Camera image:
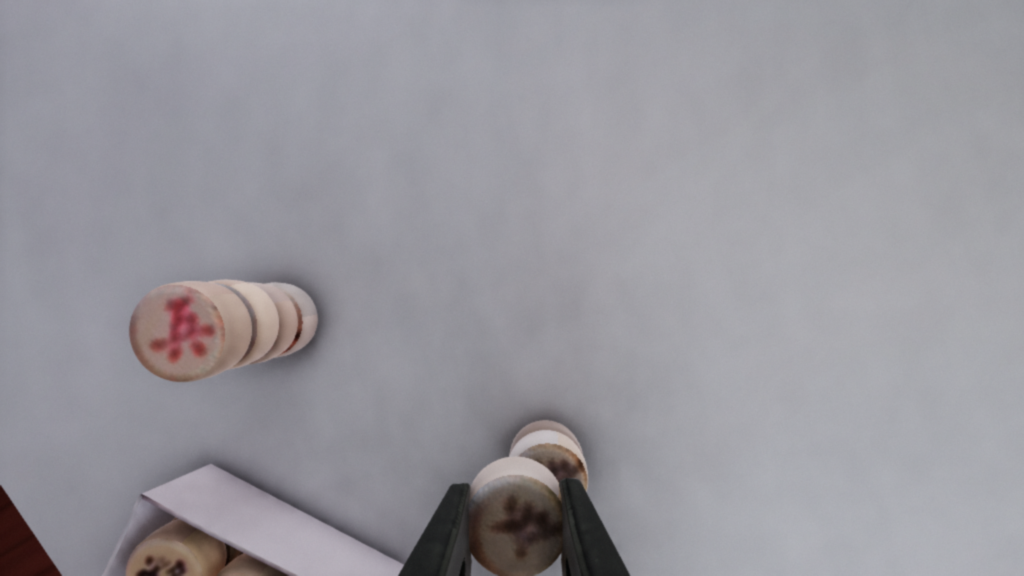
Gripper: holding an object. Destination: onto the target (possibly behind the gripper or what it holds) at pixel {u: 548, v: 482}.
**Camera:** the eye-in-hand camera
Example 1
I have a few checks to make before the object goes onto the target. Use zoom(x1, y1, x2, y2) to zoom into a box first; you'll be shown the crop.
zoom(380, 306, 650, 576)
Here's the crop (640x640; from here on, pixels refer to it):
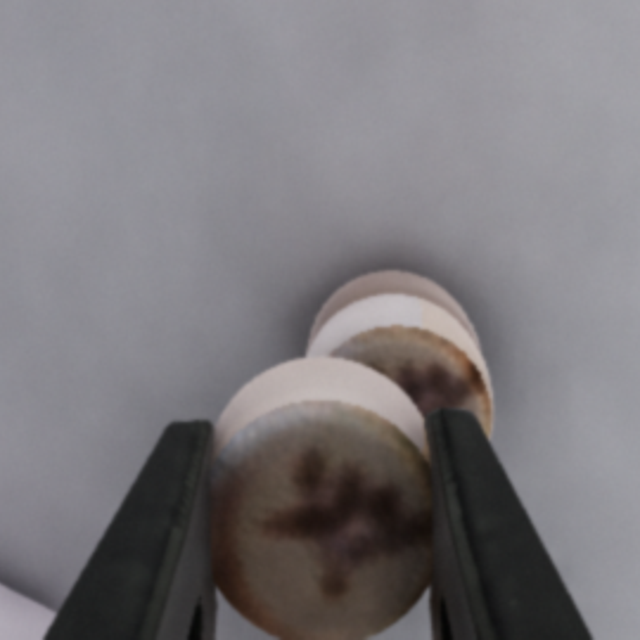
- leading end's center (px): [321, 465]
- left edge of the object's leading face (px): [208, 473]
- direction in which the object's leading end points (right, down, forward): [0.02, 0.01, 1.00]
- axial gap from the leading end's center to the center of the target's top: 15.8 mm
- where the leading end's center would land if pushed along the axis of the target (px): [322, 385]
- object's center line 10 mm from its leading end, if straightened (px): [321, 532]
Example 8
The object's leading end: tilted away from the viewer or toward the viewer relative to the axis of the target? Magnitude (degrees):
3 degrees away
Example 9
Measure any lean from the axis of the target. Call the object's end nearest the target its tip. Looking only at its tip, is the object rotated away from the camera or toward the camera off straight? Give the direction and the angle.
Away from the camera, 3°
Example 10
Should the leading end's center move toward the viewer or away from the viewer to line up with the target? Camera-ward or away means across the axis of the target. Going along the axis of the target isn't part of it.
away
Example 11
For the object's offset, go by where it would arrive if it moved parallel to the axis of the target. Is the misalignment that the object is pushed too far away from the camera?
No
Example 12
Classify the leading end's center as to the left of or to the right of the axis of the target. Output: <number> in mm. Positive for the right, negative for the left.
-9.8
